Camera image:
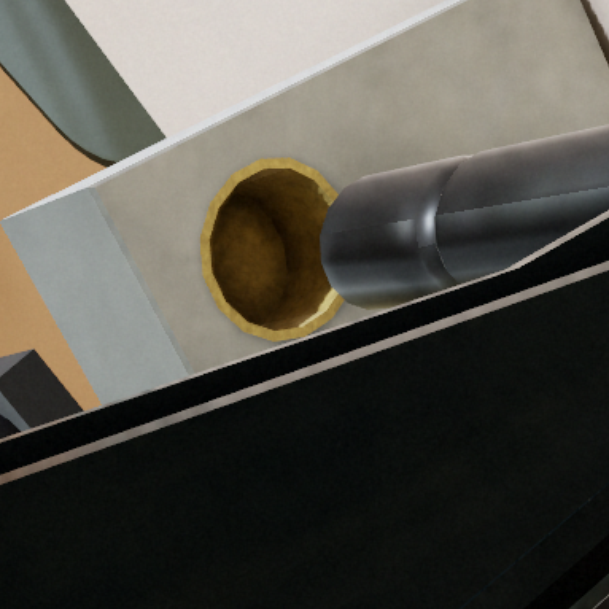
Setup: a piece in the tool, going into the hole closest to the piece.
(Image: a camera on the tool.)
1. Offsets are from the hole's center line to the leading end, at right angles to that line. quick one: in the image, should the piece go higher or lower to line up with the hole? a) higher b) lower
a
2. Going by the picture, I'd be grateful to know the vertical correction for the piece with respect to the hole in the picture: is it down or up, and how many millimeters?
Up, 1.4 mm
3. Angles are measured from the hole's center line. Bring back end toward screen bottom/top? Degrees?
Toward screen top, 4°
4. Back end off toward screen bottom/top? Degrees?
Toward screen bottom, 4°
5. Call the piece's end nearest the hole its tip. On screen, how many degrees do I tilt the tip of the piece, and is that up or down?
4°, down
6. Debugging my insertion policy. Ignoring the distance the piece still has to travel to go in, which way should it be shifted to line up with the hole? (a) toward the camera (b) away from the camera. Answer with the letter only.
b
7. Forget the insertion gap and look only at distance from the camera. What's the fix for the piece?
Move it away from the camera.
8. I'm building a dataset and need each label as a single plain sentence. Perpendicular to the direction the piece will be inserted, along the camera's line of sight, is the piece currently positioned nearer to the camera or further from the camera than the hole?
It is positioned nearer to the camera.
